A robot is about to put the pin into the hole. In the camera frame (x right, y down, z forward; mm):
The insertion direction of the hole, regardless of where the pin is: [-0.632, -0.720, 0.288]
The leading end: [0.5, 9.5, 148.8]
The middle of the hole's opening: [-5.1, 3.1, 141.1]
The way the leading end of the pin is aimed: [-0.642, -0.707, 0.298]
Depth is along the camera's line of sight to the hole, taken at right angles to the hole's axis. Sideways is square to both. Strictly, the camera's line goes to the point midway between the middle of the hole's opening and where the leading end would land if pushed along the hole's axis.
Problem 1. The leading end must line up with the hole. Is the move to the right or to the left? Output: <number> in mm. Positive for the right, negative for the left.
-0.4
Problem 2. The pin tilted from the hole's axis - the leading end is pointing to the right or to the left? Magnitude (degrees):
left, 0.9°
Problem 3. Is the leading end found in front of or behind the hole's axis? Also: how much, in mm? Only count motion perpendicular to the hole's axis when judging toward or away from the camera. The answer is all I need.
behind, 9.9 mm
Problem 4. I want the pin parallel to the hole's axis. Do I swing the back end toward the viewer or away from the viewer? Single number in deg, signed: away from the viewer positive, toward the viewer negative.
0.6
